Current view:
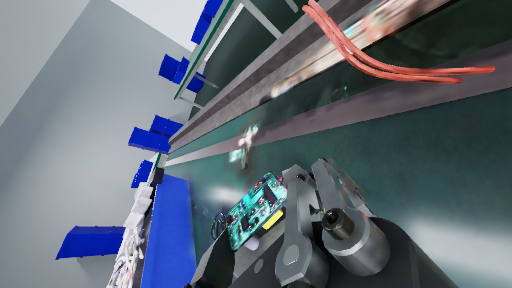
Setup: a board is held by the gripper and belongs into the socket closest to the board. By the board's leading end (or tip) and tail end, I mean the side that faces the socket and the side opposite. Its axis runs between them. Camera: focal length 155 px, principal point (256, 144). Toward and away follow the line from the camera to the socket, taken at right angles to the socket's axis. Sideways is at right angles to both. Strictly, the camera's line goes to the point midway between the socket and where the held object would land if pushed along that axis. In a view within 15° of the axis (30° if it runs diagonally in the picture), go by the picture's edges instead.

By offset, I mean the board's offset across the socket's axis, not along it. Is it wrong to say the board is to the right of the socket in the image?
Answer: No
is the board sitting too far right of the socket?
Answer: yes
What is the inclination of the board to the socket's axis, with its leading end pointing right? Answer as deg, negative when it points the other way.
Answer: 8
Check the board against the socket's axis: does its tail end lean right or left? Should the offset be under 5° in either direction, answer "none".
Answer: Left
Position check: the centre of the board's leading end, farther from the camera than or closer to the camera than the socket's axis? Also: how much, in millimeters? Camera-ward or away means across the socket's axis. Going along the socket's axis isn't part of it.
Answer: 11 mm closer
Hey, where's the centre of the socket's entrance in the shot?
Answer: (266, 216)
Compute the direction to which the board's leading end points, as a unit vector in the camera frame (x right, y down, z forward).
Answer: [0.66, 0.64, 0.39]
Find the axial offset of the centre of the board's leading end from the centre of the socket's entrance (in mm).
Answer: 7
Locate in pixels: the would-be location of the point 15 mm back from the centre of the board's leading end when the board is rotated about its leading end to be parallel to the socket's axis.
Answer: (260, 207)
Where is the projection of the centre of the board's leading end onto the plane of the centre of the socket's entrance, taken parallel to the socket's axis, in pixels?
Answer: (274, 222)
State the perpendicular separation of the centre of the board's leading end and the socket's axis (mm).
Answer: 11
